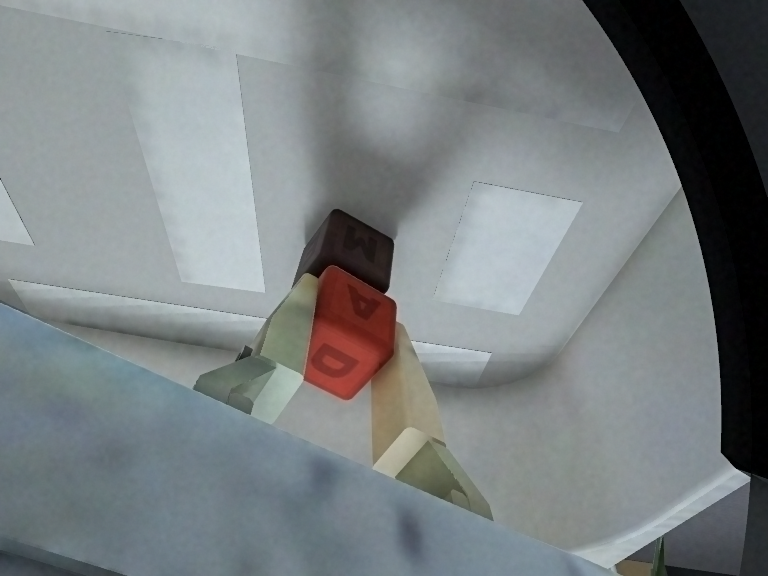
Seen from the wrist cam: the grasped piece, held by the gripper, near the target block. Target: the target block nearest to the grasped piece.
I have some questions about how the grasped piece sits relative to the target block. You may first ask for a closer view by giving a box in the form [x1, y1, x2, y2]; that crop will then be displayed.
[230, 220, 450, 440]
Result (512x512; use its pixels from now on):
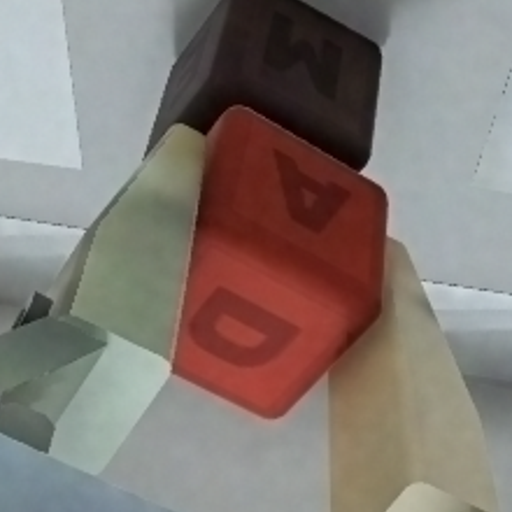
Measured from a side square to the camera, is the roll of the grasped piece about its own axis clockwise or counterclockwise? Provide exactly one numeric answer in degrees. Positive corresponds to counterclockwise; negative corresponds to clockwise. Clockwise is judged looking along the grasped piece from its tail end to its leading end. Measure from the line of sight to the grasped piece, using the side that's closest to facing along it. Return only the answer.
-23
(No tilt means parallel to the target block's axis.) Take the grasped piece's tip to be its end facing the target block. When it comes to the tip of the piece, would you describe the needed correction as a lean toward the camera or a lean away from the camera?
Toward
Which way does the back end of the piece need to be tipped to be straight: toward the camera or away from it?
The back end needs to be tipped away from the camera.
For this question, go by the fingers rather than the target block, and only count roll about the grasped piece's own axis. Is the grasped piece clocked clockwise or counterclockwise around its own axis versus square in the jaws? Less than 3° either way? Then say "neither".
neither
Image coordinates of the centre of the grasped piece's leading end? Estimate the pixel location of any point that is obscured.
(266, 201)
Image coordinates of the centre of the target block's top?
(251, 173)
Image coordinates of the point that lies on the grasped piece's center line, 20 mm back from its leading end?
(252, 273)
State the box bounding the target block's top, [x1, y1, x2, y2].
[137, 84, 369, 250]
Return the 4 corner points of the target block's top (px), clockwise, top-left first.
(215, 84), (369, 164), (281, 250), (137, 182)
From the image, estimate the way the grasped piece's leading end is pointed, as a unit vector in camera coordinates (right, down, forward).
[0.05, -0.58, 0.82]
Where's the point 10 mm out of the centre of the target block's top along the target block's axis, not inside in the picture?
(242, 213)
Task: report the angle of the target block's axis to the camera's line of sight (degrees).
48
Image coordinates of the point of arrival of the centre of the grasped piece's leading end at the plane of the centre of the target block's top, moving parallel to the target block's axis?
(271, 176)
